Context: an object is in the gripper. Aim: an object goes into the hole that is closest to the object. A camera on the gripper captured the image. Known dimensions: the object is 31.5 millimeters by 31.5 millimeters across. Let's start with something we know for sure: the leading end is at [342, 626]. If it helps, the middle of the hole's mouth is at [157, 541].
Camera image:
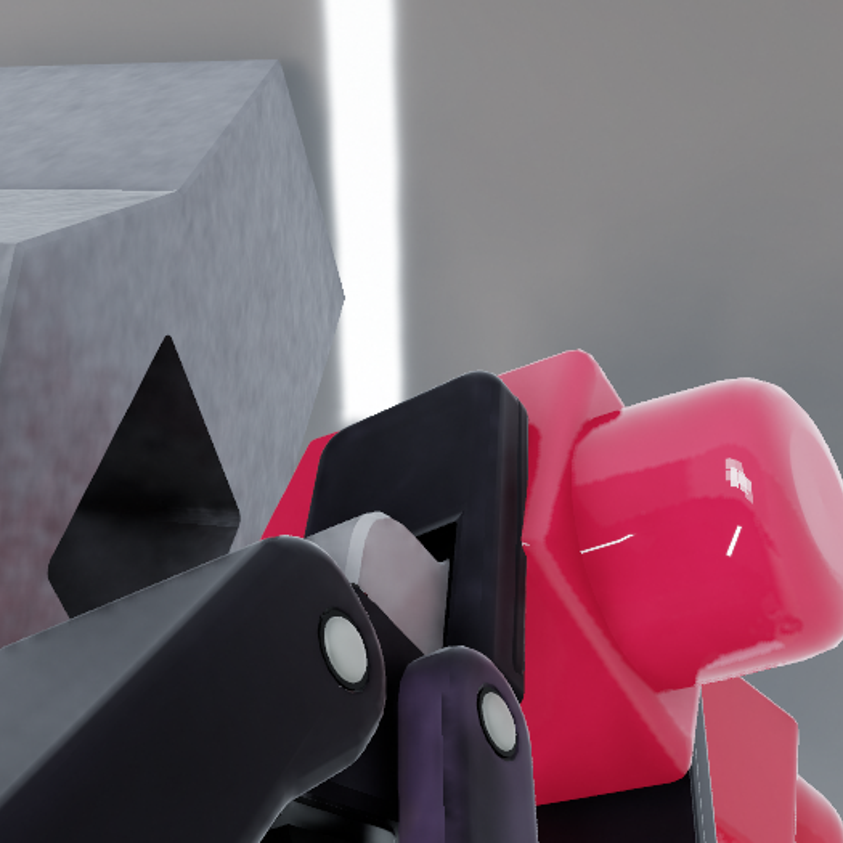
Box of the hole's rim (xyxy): [44, 329, 242, 758]
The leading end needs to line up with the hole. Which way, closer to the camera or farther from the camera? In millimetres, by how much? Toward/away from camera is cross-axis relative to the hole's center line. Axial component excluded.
Closer, 4.0 mm
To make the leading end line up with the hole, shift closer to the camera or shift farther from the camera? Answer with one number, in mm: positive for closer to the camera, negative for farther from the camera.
4.0
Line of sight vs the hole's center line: 63.8°
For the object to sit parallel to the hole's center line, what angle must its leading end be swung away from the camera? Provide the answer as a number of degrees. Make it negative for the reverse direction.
-18.7
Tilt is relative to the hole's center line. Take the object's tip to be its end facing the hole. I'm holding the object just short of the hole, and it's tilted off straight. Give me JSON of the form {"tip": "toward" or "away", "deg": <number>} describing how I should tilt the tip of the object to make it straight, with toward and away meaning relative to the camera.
{"tip": "toward", "deg": 18.7}
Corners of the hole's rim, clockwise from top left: [168, 329], [242, 518], [146, 758], [44, 572]
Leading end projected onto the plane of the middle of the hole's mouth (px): [164, 608]
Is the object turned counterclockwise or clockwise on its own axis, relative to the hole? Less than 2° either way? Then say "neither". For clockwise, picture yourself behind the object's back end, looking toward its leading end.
Clockwise
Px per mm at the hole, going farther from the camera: 3.8
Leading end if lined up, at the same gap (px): [337, 556]
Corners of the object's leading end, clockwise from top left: [311, 435], [447, 622], [376, 838], [210, 632]
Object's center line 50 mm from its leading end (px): [754, 518]
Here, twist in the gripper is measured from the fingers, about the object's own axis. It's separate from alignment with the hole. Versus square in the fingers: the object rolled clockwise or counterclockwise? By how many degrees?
Clockwise, 8.2°
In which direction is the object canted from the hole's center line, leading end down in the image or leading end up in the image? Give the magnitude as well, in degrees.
Down, 16.4°
